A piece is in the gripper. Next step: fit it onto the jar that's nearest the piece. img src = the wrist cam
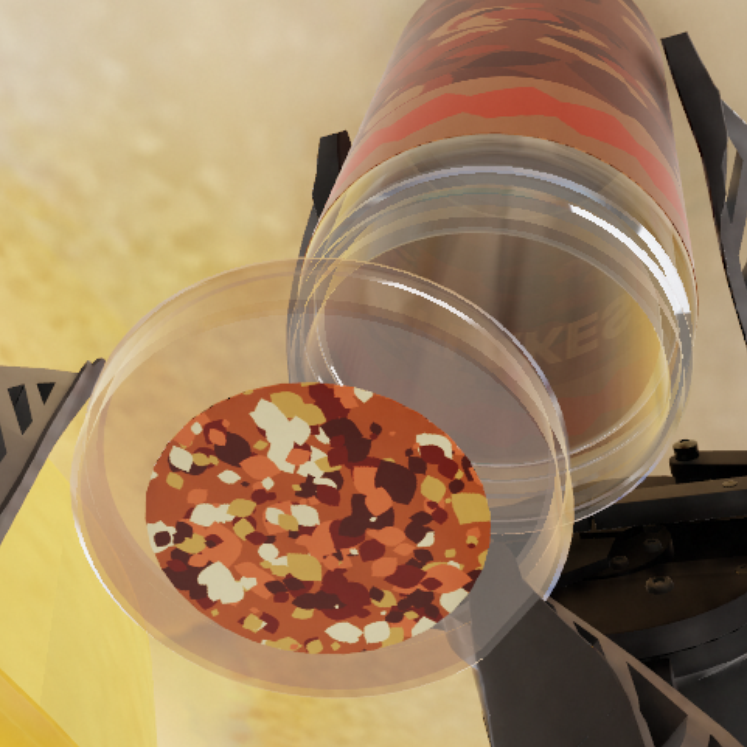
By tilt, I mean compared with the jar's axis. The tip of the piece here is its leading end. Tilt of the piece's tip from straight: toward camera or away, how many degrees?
Away, 5°
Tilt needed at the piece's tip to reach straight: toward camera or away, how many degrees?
Toward, 5°
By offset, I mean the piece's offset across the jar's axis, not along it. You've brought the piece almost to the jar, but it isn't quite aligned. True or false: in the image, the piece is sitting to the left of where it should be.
True
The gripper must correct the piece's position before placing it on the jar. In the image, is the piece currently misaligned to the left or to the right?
To the left
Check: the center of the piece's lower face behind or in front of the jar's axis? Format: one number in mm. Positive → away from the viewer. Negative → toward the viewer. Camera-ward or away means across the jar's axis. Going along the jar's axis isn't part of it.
+2.7
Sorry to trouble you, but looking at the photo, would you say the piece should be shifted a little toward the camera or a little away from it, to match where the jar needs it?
toward
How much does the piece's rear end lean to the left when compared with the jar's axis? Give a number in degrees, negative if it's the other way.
-7
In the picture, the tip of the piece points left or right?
left
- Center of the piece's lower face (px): (321, 472)
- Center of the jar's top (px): (477, 395)
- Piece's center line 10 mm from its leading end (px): (316, 518)
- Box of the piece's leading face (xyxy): [85, 253, 569, 646]
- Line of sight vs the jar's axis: 36°
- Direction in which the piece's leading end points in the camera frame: [0.11, -0.52, 0.85]
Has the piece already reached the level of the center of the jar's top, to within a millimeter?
No
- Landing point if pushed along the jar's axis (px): (350, 380)
